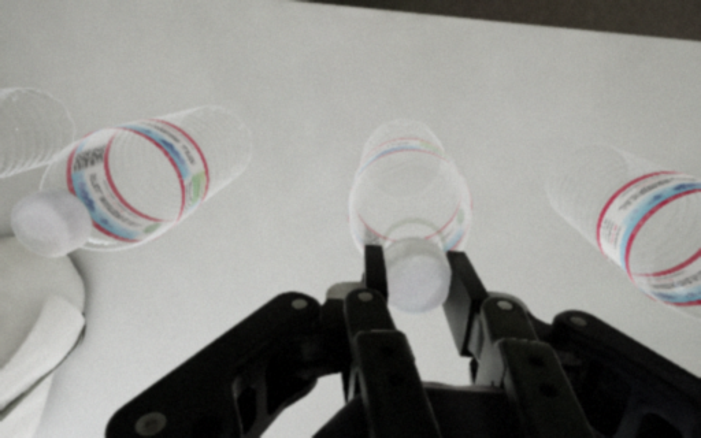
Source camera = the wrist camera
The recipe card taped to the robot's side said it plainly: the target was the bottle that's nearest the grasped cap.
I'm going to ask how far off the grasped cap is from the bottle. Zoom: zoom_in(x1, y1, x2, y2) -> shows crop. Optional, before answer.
zoom_in(340, 170, 480, 310)
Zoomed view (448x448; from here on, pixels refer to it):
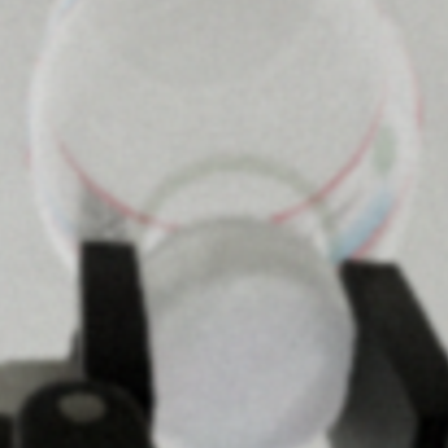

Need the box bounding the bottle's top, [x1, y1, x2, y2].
[148, 207, 332, 372]

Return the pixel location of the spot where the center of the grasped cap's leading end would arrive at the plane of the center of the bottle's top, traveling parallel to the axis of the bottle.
[229, 314]

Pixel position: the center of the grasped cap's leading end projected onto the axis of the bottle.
[240, 298]

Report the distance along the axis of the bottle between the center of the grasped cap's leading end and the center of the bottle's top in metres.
0.0019 m

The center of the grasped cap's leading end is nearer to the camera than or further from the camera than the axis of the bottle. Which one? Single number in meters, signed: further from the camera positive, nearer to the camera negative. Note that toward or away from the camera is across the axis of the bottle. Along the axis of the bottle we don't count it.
0.0029

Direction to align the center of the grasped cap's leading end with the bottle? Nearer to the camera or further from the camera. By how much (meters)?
0.0029 m nearer

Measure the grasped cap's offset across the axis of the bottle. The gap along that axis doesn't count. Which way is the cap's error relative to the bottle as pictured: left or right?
Left

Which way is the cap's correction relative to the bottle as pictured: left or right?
Right

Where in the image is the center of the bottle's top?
[239, 291]

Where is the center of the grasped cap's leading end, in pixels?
[230, 321]

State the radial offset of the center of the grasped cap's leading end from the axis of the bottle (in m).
0.0033
